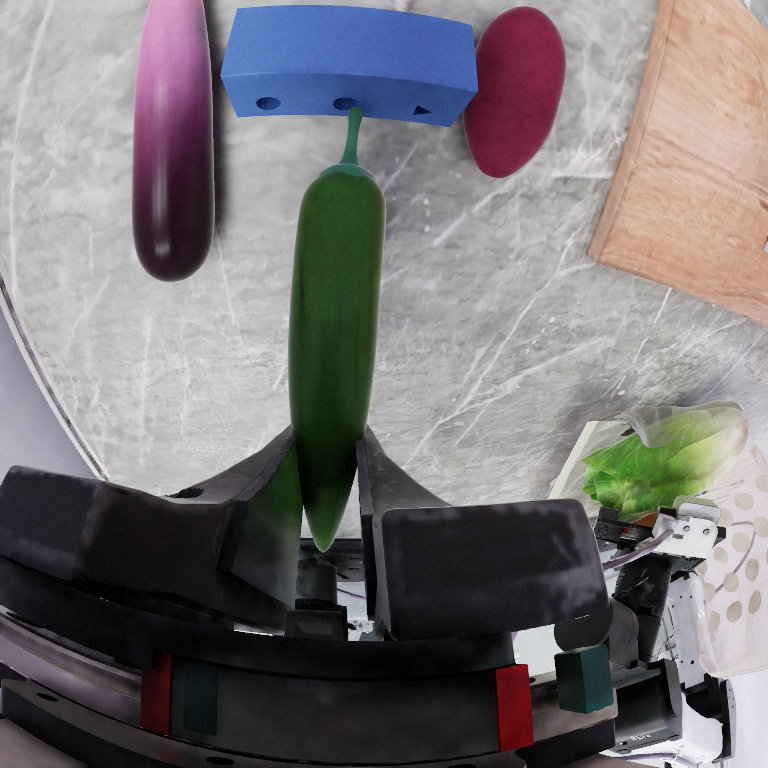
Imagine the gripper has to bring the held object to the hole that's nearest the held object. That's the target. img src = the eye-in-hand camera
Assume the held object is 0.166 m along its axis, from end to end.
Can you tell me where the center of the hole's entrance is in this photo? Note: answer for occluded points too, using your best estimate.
x=345, y=104

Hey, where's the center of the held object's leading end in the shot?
x=356, y=109

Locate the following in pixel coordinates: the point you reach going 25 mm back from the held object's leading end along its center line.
x=348, y=173

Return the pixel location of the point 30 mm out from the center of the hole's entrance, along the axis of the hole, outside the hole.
x=340, y=180

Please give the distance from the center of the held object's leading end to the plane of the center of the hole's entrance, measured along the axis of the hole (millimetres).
2.0

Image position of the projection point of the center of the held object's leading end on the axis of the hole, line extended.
x=344, y=108

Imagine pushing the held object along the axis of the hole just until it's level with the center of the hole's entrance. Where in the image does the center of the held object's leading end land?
x=356, y=105

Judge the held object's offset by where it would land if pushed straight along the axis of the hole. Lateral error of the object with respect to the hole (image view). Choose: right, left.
Right

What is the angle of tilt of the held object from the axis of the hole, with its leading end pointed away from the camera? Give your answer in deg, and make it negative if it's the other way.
0

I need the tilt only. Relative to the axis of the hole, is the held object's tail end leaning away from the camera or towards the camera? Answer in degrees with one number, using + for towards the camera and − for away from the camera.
0

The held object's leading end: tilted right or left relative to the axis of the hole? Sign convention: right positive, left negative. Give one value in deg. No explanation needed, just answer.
+3
